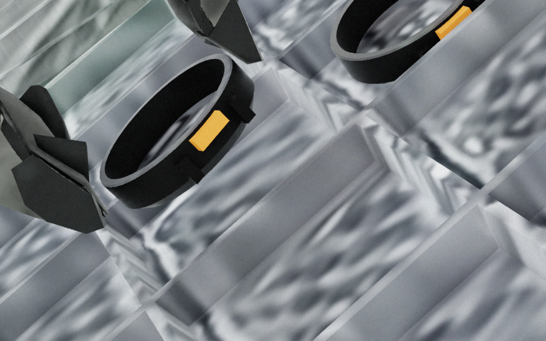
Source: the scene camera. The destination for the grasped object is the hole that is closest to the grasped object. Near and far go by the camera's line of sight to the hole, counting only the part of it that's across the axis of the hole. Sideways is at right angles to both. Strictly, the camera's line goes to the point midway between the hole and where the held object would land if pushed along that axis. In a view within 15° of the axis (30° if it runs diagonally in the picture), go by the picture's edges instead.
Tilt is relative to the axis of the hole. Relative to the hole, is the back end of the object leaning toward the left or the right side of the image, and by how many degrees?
Toward the left side, 4.5 degrees
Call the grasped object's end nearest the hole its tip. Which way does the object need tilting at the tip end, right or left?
Left
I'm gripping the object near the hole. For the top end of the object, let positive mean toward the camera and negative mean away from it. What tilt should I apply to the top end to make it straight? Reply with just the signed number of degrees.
6.3
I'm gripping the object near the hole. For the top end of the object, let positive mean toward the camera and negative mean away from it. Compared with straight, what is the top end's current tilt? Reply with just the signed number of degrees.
-6.3
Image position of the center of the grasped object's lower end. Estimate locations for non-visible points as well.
[194, 148]
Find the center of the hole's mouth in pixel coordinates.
[216, 172]
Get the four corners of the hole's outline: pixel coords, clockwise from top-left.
[98, 217], [271, 66], [351, 120], [151, 297]
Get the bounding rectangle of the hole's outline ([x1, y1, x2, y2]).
[98, 66, 351, 297]
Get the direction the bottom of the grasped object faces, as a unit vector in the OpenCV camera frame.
[0.65, 0.66, 0.38]
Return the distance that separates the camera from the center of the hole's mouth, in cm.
31.3 cm
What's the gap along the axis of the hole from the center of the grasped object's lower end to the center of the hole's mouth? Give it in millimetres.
9.5 mm
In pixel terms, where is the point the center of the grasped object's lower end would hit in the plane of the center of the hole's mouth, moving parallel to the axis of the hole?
[215, 172]
